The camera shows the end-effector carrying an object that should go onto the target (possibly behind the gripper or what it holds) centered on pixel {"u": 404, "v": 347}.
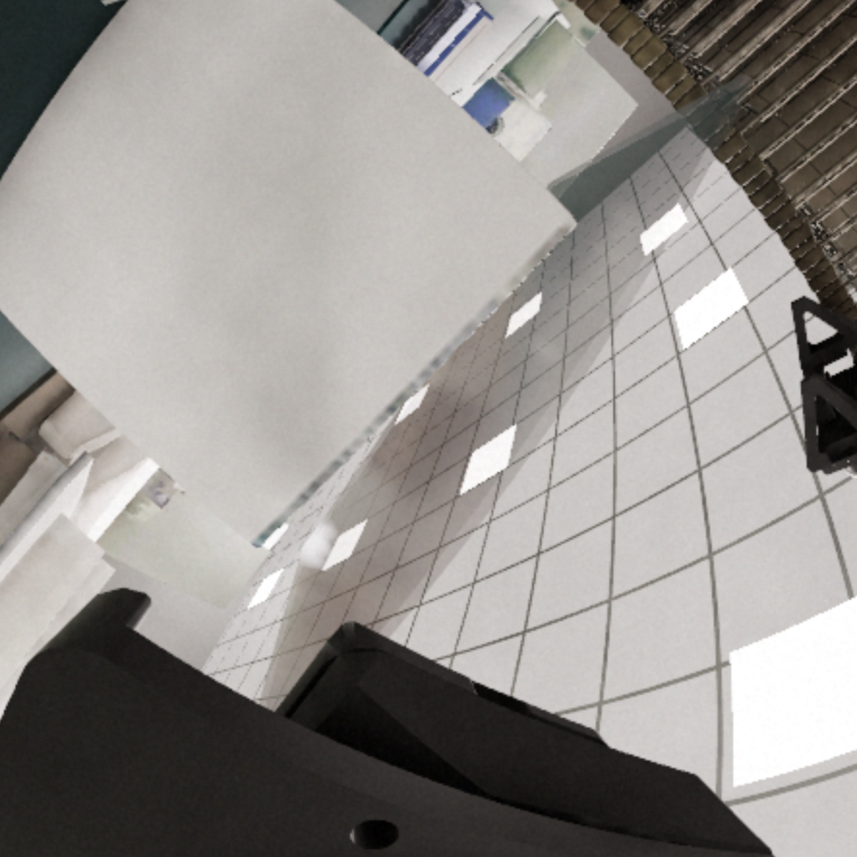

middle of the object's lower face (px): (441, 409)
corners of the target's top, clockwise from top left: (496, 217), (581, 221), (254, 554), (316, 409)
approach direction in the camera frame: [-0.74, -0.66, -0.13]
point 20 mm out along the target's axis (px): (444, 382)
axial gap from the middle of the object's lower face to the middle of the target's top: 24 mm
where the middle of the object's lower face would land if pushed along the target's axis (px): (392, 366)
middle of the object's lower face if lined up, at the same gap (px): (451, 389)

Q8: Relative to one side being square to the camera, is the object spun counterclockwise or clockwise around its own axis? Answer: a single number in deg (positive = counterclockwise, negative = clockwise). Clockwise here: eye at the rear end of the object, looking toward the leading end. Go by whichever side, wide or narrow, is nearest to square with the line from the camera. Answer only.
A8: +7.3

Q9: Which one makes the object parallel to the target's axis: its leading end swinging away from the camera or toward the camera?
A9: toward

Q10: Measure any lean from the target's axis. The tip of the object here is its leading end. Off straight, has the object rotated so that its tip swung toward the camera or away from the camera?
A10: Away from the camera

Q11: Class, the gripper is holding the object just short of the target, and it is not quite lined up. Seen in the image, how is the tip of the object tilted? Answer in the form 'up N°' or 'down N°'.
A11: down 8.6°

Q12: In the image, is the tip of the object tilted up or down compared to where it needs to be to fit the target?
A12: down

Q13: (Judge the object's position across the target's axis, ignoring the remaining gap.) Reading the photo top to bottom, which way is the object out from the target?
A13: Toward the bottom

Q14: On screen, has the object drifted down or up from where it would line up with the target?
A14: Down

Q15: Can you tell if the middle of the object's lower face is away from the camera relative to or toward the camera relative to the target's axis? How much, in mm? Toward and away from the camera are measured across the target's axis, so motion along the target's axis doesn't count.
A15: Hard to tell from this view: probably between 24 mm toward and 6 mm toward. I'd look again from closer, or from another side.

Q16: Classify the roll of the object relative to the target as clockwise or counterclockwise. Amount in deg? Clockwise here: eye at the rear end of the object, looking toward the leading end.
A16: 6.6° clockwise
